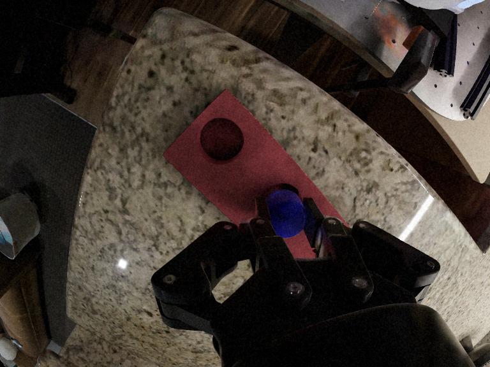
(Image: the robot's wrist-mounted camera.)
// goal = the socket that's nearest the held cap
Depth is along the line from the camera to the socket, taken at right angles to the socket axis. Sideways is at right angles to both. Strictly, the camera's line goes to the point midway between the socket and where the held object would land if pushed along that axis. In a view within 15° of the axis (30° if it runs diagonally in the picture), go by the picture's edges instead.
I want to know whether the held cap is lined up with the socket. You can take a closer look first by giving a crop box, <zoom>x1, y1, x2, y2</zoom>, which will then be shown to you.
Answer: <zoom>250, 160, 350, 260</zoom>
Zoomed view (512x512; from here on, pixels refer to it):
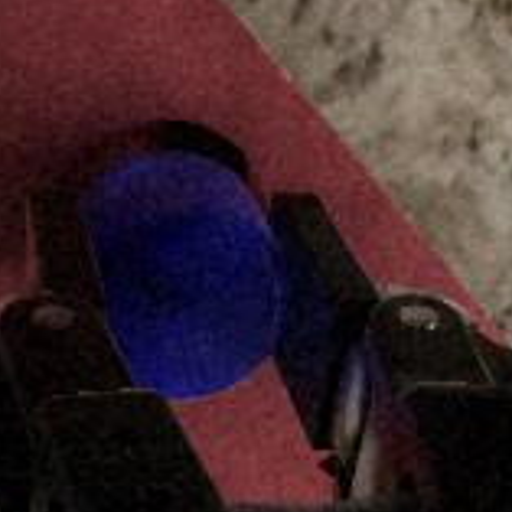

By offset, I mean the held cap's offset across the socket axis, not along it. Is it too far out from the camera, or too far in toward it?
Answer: Too far out from the camera, 2 mm.

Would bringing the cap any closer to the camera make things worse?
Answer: No

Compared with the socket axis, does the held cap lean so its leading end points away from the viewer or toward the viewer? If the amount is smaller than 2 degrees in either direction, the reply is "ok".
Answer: ok

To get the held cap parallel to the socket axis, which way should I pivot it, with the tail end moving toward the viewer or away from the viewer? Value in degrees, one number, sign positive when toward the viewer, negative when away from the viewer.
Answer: 1

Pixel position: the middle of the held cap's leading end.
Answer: [163, 243]

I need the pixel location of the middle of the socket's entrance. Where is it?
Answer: [158, 225]

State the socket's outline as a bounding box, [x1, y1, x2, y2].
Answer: [46, 119, 267, 324]

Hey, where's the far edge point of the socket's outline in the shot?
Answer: [188, 318]

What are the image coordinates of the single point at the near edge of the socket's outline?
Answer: [124, 125]

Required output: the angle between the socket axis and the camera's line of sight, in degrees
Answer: 25

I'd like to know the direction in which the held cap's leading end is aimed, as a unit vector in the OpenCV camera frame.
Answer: [-0.01, -0.33, 0.94]

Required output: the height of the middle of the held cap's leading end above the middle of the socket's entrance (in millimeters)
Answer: 3

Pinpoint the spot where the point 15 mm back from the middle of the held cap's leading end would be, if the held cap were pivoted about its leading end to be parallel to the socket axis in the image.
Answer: [178, 288]

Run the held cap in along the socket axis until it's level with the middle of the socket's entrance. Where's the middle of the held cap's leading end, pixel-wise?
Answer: [161, 235]
